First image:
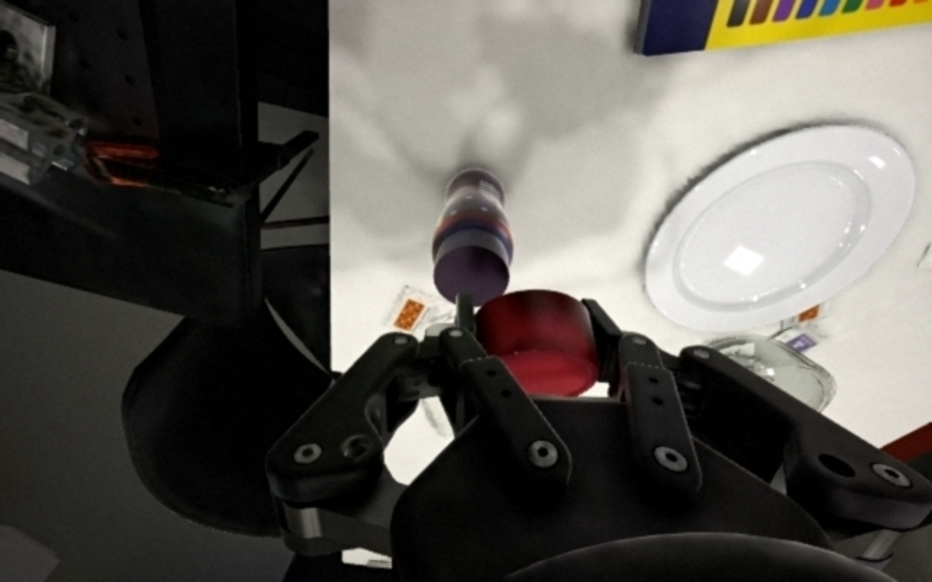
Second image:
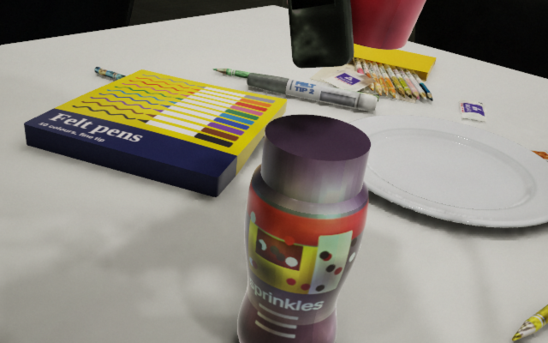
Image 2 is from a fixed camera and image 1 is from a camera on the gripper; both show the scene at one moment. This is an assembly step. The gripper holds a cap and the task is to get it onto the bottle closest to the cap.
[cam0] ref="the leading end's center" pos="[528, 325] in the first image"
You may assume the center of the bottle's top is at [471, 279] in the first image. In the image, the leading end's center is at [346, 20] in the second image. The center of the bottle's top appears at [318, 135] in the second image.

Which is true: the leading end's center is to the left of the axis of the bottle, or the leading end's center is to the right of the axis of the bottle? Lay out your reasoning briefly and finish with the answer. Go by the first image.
Leading end at [528, 325], bottle at [471, 279]
Gap along the axis ≈ 39.7 mm
Pushed straight on, it lands at [520, 274]
Its miss has a component of 49.5 px to the right
Scale that way ≈ 1.85 px/mm
Offset = 49.5 / 1.85 = 26.8 mm
Final answer: right
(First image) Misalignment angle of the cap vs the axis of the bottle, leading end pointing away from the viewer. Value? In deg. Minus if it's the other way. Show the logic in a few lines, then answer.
If it were straight, the cap would be seen about 44° from end-on
It's seen about 56° from end-on
Its back end leans 56 - 44 = 12° away from the viewer, so its leading end points toward the viewer
Final answer: -12
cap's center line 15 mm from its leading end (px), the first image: [531, 354]
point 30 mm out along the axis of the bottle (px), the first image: [470, 315]
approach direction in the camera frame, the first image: [0.03, -0.62, 0.79]
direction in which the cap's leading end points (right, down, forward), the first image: [0.05, -0.77, 0.64]
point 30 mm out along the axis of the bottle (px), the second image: [330, 60]
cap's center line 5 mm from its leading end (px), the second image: [351, 8]
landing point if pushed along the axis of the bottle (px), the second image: [330, 112]
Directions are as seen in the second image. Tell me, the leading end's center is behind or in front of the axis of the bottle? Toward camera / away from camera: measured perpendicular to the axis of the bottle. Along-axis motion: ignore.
behind
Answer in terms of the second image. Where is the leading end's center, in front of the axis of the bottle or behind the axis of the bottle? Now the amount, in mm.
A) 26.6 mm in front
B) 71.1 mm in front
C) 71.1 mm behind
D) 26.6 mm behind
D
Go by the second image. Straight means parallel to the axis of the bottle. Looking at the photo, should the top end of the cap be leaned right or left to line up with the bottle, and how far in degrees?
Left, 11°
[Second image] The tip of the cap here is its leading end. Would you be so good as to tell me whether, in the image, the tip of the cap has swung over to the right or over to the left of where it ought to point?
It has swung 11° over to the left.
